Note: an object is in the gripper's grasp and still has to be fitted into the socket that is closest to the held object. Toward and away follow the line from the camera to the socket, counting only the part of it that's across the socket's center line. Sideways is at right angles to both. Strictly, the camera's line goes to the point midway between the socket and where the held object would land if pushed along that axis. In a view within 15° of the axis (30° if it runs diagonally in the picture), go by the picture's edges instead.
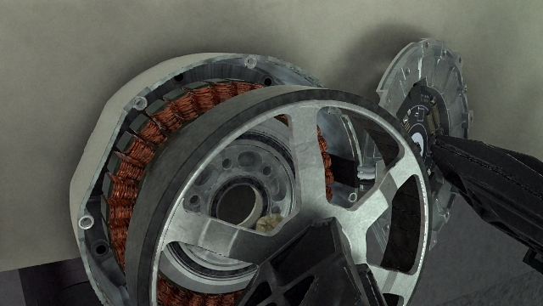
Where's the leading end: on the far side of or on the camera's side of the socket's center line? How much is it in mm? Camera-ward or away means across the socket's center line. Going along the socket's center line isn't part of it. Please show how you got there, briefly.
Leading end at (264, 225), socket at (240, 207)
Gap along the axis ≈ 9.5 mm
Pushed straight in, it lands at (250, 215)
Its miss has a component of 12.4 px away from the camera
Scale that way ≈ 2.65 px/mm
Offset = 12.4 / 2.65 = 4.7 mm
=> 4.7 mm to the far side
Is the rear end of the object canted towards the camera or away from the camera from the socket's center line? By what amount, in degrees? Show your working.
Leading end at (264, 225)
10 mm back along its center line: (280, 237)
If it were straight, that would be at (281, 237)
The difference has a component of 0.7 px towards the camera
At about 2.8 px/mm, that's 0.7 / 2.8 = 0.2 mm
Its rear end leans asin(0.2 / 10) = 1° that way, so its leading end points away from the camera
=> 1 degree towards
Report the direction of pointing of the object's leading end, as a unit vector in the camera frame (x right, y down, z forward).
[-0.47, -0.20, 0.86]
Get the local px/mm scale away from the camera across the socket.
2.7
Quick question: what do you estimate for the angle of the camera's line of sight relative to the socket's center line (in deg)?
32
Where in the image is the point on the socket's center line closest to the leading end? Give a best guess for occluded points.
(254, 217)
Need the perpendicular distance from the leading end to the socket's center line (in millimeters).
4.7
